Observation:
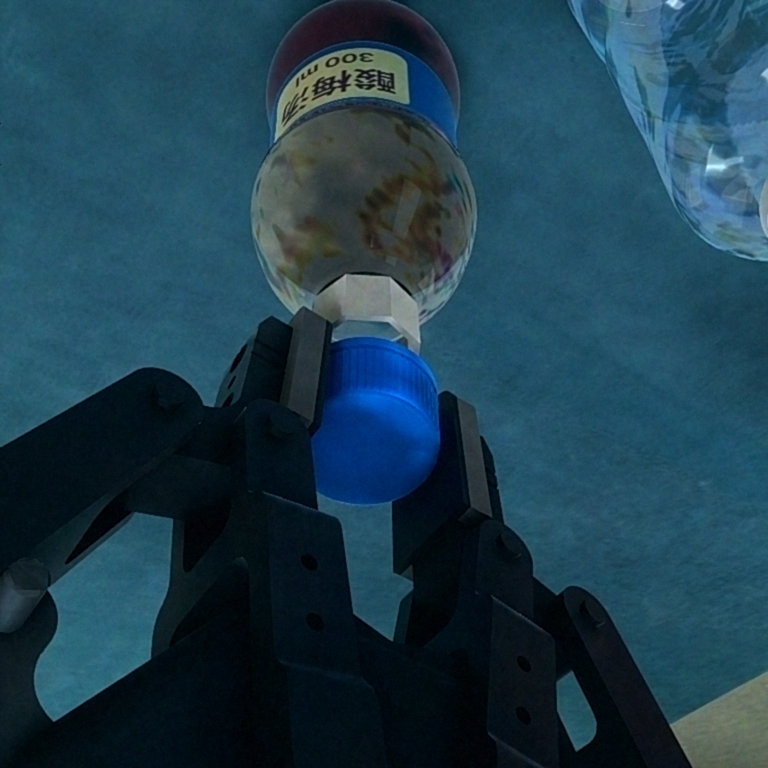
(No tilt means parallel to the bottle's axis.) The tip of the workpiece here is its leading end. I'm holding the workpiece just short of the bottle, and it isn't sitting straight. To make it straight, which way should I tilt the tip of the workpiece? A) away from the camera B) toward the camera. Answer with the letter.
B
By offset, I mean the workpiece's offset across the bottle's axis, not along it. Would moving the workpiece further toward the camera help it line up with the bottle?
Yes
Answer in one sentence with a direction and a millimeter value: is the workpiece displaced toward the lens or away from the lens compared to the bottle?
It is displaced 2 mm away from the lens.
